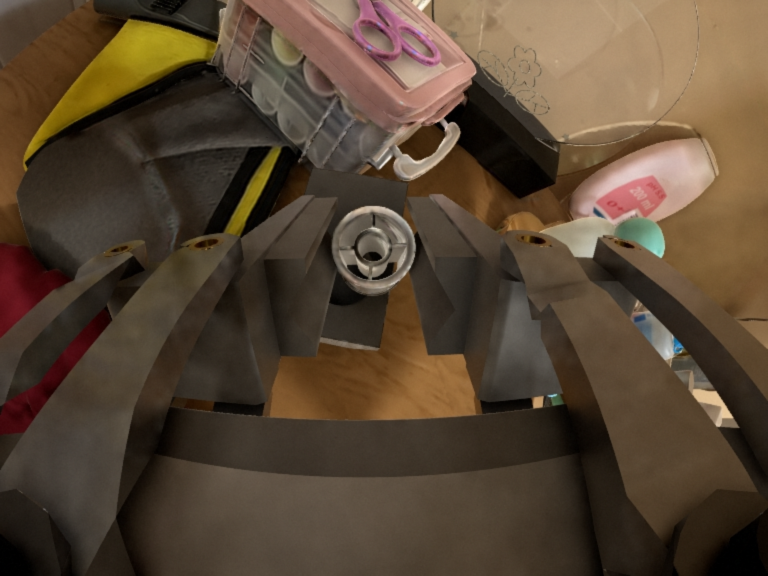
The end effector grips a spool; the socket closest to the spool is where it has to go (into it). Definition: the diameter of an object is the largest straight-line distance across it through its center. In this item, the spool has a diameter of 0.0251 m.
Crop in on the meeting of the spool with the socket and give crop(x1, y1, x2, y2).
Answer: crop(250, 140, 460, 350)
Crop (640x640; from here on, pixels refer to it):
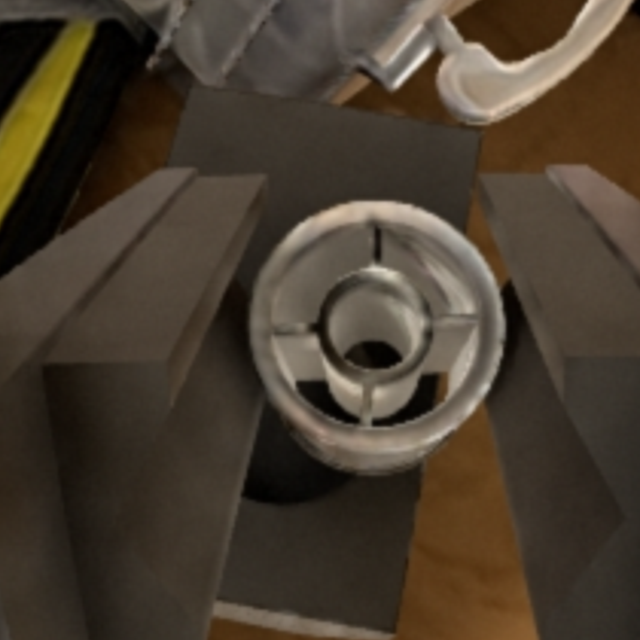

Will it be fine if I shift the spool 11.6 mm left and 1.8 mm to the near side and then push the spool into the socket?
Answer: Not yet. Swing the spool's back end 8° to the far side, pivoting on its leading end. Then make that move, and slide it straight in.
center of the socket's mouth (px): (283, 405)
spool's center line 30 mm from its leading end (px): (374, 330)
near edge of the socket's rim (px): (290, 504)
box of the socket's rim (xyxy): [184, 311, 383, 504]
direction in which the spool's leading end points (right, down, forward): [-0.04, 0.07, 1.00]
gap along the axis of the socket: 4.7 mm
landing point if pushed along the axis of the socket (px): (371, 385)
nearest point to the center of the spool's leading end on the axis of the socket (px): (281, 396)
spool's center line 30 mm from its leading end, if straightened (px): (378, 286)
